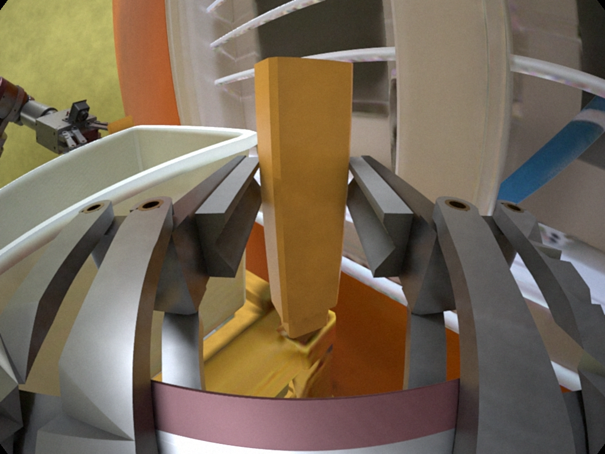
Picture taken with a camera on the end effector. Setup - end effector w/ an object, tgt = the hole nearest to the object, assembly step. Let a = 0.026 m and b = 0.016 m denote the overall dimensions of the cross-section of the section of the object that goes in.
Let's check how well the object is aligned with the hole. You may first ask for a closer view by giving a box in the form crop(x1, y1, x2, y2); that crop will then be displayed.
crop(190, 160, 410, 380)
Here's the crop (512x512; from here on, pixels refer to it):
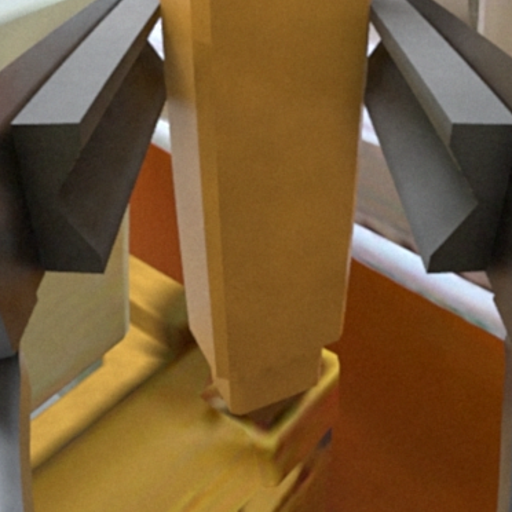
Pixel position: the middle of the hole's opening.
(269, 379)
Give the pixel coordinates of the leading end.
(266, 379)
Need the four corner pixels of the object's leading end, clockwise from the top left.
(210, 374), (294, 344), (322, 383), (233, 417)
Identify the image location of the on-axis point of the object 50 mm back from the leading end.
(265, 232)
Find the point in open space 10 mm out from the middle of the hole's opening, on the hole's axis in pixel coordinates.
(266, 356)
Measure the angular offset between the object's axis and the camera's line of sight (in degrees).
39°
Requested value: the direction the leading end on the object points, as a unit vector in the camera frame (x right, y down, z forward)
[0.01, 0.87, 0.49]
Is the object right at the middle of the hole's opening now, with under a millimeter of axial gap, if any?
no
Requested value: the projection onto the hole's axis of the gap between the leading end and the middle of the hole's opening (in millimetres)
6.3 mm
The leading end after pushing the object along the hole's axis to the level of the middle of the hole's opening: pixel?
(267, 393)
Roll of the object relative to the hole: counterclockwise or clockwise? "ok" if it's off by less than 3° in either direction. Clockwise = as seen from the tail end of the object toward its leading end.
clockwise
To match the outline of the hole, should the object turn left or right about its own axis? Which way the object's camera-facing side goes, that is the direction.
right
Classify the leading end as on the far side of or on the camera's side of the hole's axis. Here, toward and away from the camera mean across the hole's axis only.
camera's side
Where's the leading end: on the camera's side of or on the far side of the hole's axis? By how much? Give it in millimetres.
camera's side, 5.0 mm
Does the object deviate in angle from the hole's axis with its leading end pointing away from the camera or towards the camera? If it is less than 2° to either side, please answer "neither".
neither
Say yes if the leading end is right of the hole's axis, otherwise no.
no
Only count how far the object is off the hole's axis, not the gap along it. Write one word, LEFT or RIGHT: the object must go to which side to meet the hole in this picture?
RIGHT
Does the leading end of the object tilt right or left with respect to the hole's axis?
left
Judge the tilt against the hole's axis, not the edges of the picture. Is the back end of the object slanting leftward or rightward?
It slants rightward.
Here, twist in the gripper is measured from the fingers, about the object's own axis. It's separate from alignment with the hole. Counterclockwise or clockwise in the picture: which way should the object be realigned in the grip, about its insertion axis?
clockwise
